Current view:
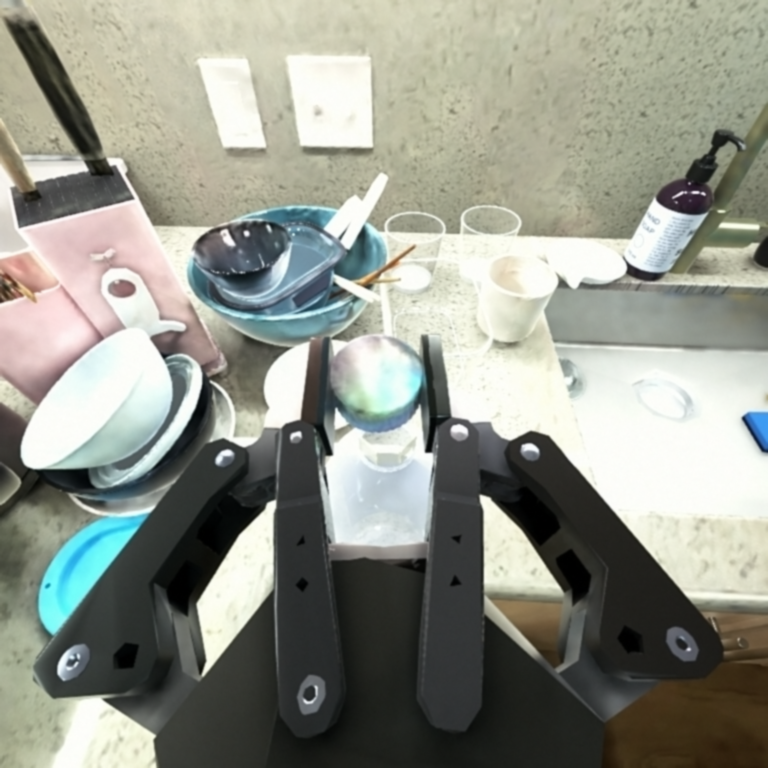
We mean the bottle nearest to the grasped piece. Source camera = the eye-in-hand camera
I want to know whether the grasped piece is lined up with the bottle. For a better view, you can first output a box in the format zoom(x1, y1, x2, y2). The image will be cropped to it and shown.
zoom(280, 310, 460, 490)
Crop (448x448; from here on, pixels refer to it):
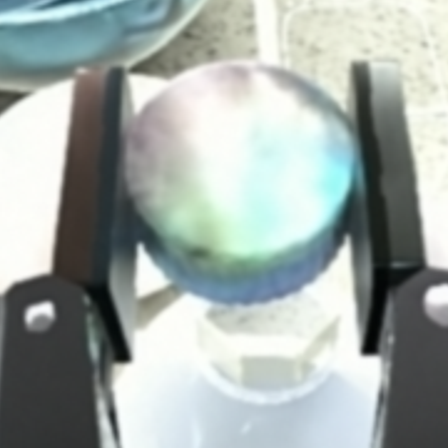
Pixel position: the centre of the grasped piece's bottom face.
(242, 204)
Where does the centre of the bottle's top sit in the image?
(266, 290)
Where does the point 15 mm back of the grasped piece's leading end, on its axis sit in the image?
(241, 153)
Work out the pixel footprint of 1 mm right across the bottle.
5.4
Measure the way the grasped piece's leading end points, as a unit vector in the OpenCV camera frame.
[-0.01, 0.50, 0.87]
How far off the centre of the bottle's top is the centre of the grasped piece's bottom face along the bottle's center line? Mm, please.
34 mm
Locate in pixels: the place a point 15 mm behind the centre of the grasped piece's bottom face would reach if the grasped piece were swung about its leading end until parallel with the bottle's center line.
(241, 140)
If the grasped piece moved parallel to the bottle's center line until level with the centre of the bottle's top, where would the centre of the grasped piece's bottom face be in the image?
(244, 319)
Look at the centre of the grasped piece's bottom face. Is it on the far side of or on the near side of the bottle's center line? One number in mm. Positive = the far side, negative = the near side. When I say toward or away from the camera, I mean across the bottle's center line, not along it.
-6
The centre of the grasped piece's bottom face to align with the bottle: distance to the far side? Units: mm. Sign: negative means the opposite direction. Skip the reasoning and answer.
+6
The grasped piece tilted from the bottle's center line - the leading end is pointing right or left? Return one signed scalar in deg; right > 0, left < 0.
0
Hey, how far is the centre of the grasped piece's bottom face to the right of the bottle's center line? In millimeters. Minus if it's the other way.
-4
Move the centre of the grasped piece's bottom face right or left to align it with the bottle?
Right
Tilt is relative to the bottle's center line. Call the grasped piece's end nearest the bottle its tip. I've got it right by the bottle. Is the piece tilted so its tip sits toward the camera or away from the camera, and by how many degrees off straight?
Tip away from the camera, 9°
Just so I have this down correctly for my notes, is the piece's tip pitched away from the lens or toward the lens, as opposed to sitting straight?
Away
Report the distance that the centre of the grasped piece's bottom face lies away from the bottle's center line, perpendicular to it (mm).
7 mm
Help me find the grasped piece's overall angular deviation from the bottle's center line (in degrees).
9°
